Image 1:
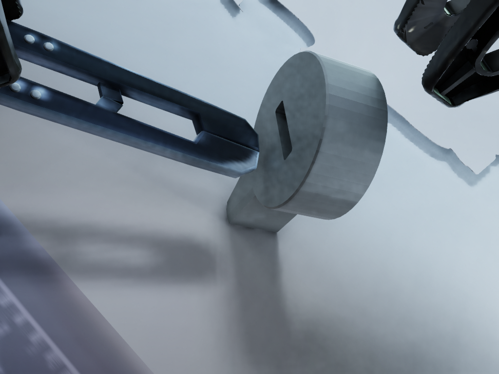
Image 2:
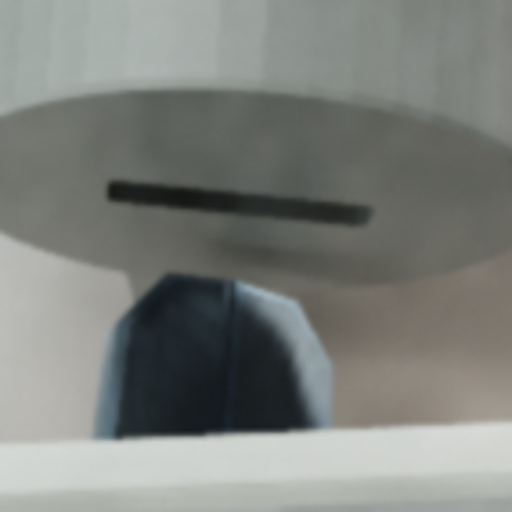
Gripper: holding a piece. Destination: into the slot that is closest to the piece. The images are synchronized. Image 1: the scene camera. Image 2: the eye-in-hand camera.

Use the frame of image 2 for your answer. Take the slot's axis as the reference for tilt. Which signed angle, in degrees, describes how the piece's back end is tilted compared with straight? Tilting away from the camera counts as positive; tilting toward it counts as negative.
-8°
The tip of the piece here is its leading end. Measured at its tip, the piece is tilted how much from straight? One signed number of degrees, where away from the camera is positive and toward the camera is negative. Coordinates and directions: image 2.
+8°
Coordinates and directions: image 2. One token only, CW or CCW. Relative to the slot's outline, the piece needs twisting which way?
CCW
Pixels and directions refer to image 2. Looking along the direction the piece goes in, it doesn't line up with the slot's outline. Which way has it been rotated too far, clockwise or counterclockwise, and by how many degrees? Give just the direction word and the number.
clockwise 15
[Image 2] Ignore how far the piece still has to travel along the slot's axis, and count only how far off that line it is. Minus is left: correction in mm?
1 mm
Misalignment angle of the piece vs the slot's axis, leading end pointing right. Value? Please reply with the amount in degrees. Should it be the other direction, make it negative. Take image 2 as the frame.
0
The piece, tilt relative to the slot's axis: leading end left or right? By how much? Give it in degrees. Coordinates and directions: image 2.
0°
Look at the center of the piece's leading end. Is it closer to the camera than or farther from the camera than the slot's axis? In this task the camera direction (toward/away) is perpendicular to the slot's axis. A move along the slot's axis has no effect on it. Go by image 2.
Farther
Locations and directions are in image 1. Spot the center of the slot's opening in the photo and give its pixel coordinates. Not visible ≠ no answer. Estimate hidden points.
[283, 129]
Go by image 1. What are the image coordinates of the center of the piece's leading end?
[256, 154]
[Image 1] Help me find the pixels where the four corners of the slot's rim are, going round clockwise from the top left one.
[282, 99], [292, 150], [284, 161], [275, 110]
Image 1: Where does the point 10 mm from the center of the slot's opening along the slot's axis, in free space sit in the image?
[254, 121]
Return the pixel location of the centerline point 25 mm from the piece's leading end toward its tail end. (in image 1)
[186, 128]
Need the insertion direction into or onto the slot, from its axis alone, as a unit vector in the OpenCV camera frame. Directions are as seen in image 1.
[0.90, 0.19, 0.38]
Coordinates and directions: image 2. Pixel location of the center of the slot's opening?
[239, 204]
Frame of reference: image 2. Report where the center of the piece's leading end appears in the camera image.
[225, 286]
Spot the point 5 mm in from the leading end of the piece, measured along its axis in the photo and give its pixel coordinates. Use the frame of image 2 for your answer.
[221, 338]
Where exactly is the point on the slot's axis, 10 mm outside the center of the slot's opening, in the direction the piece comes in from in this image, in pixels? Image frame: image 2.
[231, 323]
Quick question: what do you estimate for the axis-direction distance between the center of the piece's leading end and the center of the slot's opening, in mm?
3
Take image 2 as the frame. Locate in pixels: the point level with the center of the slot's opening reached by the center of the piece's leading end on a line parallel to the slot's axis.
[228, 249]
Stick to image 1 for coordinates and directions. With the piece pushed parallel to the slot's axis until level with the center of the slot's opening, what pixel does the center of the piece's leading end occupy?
[265, 156]
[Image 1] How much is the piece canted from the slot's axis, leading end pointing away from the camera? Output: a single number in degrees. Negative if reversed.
+5
